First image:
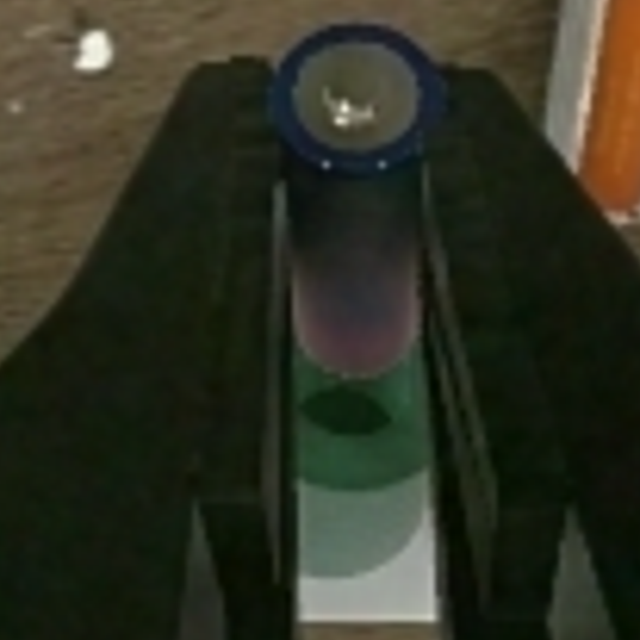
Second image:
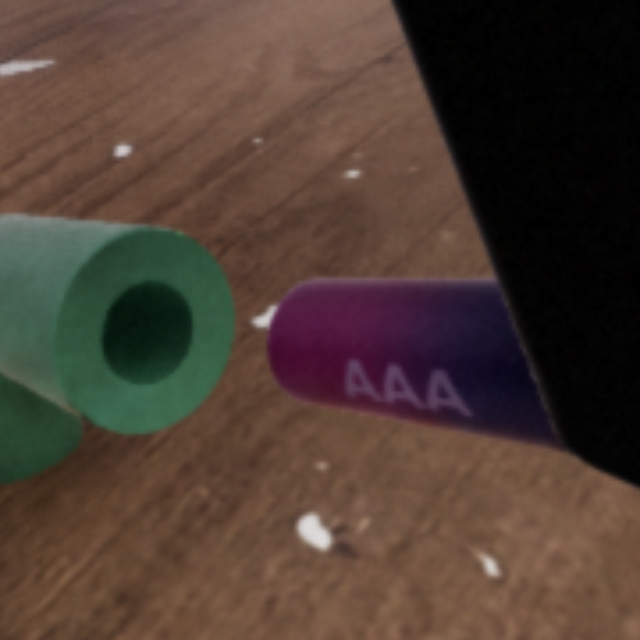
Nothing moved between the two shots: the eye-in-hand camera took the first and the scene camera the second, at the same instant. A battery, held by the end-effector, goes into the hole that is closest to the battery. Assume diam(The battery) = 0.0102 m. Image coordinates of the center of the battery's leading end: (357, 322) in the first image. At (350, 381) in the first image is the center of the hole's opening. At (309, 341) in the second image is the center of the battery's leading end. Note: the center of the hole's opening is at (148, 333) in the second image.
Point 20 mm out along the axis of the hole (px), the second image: (281, 375)
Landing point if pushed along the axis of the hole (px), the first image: (339, 412)
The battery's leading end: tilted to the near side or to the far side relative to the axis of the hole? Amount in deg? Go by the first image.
6° to the far side
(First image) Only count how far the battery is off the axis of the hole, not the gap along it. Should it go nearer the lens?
No
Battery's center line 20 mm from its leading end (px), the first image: (357, 238)
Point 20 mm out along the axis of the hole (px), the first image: (367, 300)
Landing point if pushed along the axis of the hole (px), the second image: (149, 302)
